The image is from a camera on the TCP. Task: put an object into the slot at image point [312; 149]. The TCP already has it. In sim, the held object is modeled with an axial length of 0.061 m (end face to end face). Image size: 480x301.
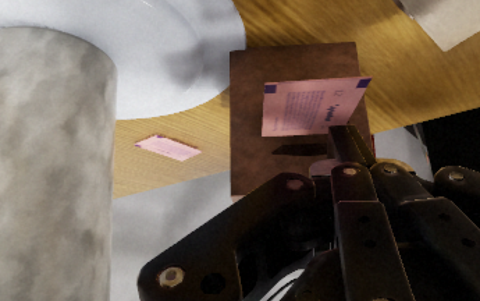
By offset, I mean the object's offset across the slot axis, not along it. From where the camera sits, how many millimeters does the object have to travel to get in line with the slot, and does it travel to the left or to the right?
6 mm, to the right

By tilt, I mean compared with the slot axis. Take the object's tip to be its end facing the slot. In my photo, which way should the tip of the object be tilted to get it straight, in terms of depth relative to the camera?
Toward the camera

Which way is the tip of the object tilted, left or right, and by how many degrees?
Left, 3 degrees

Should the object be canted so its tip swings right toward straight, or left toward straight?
Right

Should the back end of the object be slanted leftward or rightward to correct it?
It should be slanted leftward.
